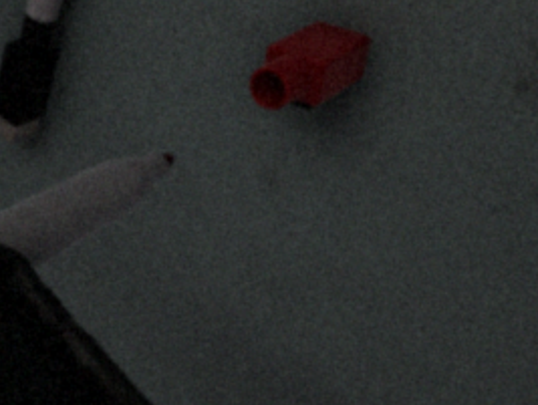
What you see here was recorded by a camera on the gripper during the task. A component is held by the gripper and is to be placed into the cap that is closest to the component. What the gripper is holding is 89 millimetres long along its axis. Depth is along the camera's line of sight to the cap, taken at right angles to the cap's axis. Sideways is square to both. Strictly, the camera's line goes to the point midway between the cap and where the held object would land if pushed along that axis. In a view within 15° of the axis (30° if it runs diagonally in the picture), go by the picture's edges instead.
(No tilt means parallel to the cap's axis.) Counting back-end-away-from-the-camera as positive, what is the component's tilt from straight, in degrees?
-9 degrees
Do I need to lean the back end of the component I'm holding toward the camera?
No.
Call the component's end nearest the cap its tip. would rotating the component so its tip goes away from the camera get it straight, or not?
no
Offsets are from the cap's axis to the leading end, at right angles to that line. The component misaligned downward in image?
Yes
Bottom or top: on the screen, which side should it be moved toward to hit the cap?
top
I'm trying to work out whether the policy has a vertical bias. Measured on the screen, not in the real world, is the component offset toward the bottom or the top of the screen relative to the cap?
Bottom
